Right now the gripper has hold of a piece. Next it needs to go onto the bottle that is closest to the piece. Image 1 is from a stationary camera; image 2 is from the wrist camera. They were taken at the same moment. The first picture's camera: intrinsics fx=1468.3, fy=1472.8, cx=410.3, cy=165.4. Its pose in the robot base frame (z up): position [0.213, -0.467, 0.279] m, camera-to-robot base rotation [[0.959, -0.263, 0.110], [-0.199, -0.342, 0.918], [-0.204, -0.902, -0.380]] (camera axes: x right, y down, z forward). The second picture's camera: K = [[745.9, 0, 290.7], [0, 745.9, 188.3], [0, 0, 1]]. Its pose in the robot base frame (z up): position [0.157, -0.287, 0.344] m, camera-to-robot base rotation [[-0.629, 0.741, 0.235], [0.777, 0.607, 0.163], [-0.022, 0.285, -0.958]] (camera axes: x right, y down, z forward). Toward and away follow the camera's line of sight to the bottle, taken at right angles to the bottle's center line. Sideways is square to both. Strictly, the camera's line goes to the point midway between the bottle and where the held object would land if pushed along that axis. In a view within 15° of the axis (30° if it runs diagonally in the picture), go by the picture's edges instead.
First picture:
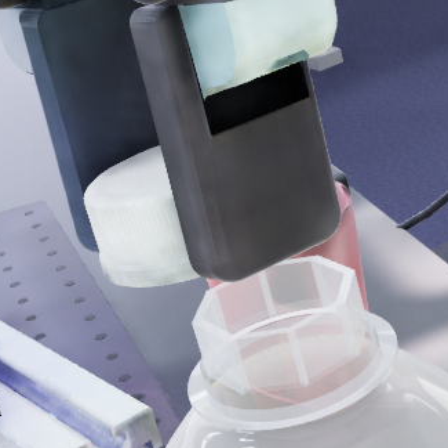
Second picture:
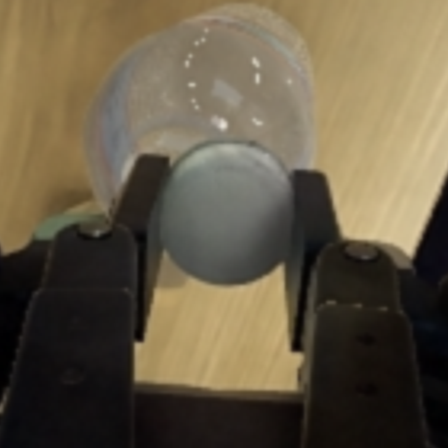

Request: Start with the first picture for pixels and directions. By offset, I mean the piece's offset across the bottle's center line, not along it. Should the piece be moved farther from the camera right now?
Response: No
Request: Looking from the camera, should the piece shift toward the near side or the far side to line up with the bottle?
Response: Near side
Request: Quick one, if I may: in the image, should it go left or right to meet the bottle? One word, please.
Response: right
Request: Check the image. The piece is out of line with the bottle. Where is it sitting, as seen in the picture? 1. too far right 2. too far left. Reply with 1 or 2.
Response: 2
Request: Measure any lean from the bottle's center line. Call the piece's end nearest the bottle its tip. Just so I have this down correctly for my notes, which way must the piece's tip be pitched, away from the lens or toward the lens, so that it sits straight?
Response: Away
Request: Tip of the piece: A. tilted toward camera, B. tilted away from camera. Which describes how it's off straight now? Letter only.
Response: A
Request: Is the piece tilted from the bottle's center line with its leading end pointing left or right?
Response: right
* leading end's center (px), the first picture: [201, 241]
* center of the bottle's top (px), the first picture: [274, 296]
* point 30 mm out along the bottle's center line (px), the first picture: [219, 98]
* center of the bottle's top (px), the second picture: [171, 192]
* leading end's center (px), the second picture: [228, 203]
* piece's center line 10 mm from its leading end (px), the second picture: [228, 220]
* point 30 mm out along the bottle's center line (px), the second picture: [141, 240]
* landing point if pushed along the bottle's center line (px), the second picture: [231, 194]
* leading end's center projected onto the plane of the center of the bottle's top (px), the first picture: [213, 280]
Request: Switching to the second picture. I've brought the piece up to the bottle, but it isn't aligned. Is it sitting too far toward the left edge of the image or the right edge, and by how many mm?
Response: The right edge, 12 mm
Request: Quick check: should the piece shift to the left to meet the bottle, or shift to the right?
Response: It should shift to the left.
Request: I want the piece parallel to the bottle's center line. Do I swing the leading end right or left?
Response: right
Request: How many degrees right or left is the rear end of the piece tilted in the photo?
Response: 5.2° right.
